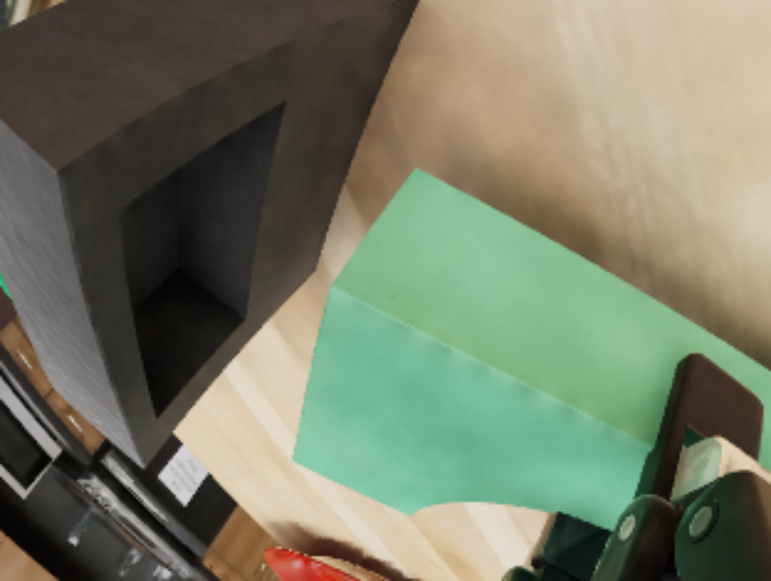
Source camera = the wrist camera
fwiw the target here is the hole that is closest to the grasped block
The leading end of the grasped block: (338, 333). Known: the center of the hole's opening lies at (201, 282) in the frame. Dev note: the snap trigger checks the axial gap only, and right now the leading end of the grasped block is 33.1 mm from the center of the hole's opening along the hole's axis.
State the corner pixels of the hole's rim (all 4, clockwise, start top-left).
(118, 212), (286, 99), (246, 318), (156, 421)
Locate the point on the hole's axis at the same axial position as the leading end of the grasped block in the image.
(313, 365)
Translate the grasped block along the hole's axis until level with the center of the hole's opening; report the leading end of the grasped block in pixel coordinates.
(229, 255)
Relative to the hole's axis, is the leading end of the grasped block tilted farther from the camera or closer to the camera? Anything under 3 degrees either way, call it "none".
none
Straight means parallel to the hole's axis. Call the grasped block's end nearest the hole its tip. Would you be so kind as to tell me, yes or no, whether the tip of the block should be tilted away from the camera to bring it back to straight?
Yes
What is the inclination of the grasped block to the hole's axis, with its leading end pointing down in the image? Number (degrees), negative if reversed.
8.1
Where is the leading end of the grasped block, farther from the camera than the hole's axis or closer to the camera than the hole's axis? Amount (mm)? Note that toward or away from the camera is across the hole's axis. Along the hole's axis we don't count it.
Farther, 4.6 mm
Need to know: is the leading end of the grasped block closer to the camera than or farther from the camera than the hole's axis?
Farther
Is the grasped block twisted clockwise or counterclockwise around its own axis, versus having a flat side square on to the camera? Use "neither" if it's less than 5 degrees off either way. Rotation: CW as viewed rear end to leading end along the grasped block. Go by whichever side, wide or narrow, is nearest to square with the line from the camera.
Clockwise
